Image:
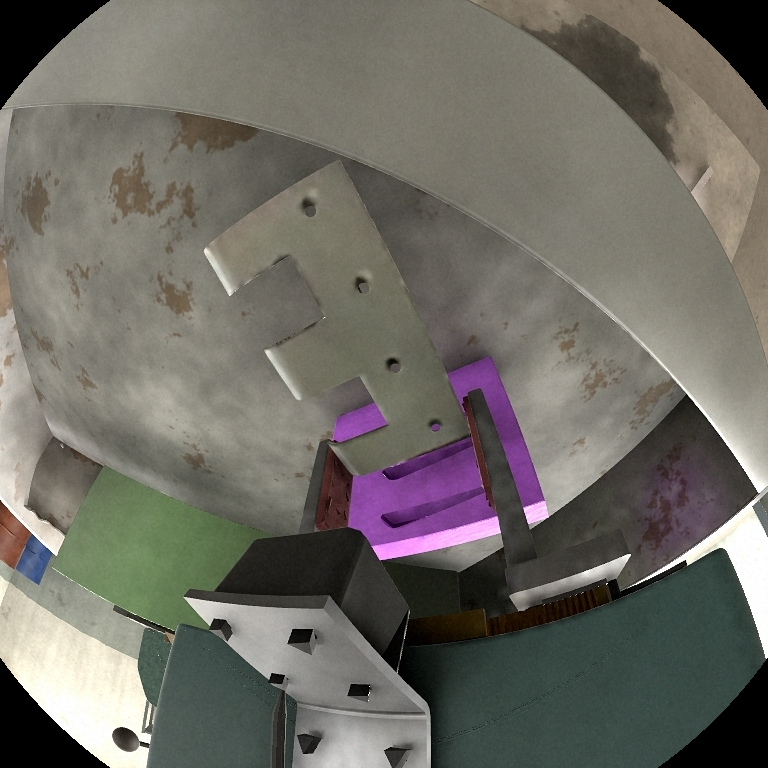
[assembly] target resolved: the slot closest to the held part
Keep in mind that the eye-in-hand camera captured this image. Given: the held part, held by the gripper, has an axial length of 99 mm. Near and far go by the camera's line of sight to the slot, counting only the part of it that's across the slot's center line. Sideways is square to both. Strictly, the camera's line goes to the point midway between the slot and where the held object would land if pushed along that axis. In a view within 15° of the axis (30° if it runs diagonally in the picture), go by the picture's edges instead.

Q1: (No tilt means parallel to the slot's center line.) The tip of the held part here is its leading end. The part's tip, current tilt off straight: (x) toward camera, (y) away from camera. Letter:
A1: x
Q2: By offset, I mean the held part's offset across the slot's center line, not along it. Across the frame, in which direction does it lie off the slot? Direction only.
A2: right
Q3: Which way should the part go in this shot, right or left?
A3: It should go left.
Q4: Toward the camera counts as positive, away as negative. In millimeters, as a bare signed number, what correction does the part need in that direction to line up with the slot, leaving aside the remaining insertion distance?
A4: 5
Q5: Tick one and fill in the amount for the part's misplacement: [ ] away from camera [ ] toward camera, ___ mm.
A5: Away from camera, 5 mm
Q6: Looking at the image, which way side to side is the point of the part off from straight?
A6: Left
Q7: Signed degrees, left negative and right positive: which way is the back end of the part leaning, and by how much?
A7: +5.7°
